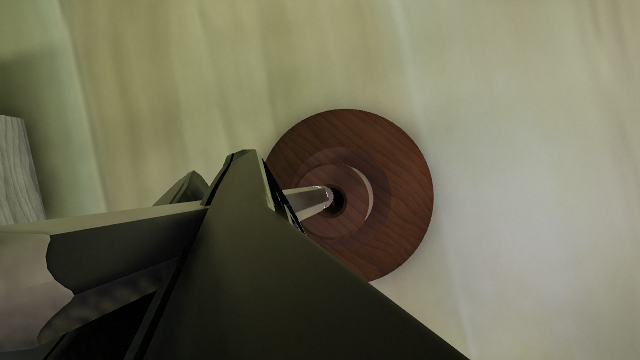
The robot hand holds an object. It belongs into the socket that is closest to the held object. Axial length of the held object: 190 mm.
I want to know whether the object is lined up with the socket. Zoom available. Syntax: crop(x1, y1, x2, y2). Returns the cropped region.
crop(290, 140, 390, 240)
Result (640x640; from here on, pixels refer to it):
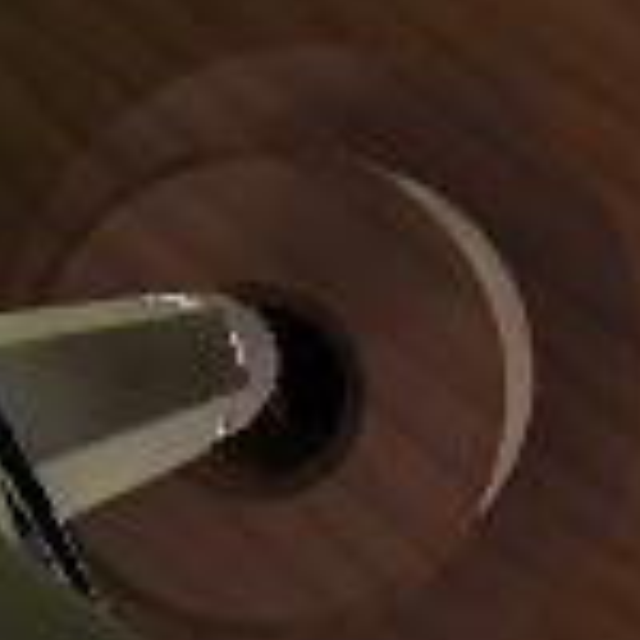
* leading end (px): [215, 362]
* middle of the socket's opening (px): [256, 391]
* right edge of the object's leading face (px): [279, 362]
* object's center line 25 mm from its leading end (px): [154, 379]
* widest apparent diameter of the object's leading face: 129 px
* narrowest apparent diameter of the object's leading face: 127 px
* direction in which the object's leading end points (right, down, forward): [0.12, -0.01, 0.99]
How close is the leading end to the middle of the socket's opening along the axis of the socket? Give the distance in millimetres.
Can't tell exactly from nearly end-on: roughly 0 to 18 mm. A look from the side would settle it.
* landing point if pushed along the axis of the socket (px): [217, 361]
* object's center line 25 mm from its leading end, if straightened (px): [152, 375]
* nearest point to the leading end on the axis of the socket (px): [254, 392]
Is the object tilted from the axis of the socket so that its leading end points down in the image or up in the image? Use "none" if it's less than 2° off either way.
none
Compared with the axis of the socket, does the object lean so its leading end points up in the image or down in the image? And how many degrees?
0°
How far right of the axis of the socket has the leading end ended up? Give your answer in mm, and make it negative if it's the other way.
-2
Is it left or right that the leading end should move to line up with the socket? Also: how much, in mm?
2 mm right
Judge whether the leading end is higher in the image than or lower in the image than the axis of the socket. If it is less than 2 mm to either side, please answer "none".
none
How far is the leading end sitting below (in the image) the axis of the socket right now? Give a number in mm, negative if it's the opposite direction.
-2
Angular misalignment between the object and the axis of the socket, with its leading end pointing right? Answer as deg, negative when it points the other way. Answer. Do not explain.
0
